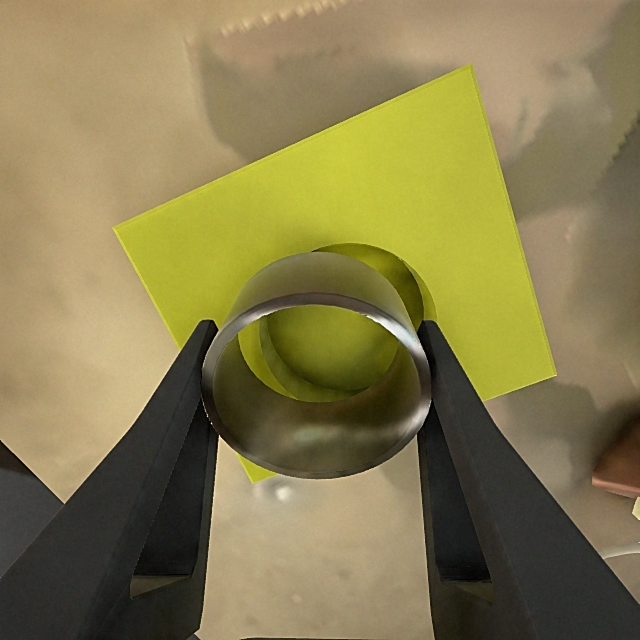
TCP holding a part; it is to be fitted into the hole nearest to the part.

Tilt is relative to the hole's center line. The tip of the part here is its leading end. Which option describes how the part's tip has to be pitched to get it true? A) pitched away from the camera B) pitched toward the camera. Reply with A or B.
A
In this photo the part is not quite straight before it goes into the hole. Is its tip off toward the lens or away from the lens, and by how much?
Toward the lens, 11.1°
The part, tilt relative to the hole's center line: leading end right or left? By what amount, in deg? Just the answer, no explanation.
right, 1.7°
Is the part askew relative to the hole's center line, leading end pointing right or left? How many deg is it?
right, 1.7°
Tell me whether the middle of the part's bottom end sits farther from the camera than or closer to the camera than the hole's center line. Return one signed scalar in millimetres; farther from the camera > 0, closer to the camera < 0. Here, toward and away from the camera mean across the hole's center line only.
-2
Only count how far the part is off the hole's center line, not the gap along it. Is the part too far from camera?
No
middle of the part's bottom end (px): (318, 338)
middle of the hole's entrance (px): (348, 333)
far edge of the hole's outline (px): (354, 413)
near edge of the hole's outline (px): (341, 243)
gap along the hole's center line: 7 mm
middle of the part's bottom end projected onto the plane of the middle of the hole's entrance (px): (318, 331)
